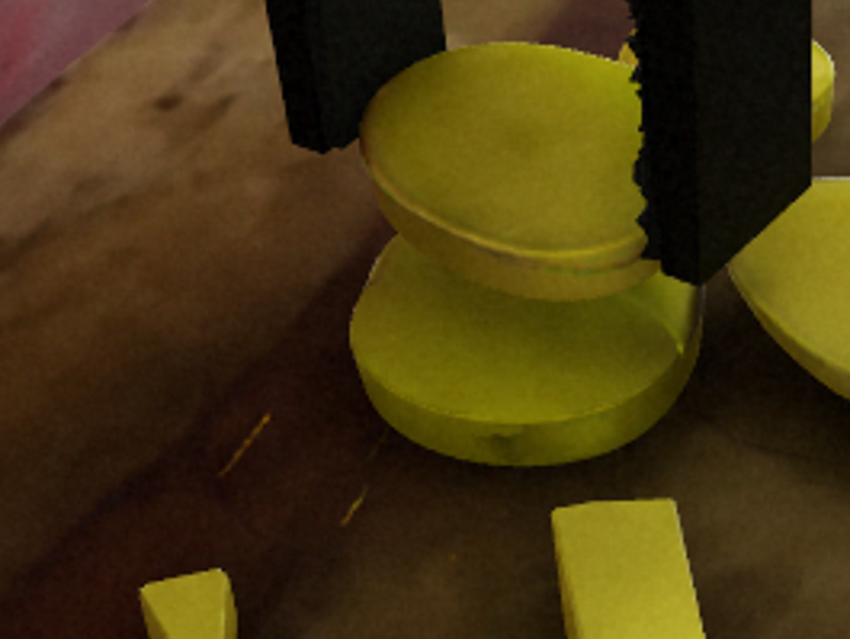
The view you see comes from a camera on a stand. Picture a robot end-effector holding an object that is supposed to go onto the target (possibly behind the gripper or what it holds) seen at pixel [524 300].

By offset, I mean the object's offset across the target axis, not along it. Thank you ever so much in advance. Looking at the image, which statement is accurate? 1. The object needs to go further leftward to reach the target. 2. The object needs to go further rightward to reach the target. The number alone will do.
1
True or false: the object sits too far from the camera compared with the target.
True
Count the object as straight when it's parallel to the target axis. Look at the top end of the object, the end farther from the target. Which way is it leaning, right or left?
Left
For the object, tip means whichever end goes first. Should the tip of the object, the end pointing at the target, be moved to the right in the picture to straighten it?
No
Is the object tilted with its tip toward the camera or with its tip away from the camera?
It's tilted 4° with its tip away from the camera.
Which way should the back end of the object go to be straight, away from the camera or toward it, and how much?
Away from the camera, 4 degrees.
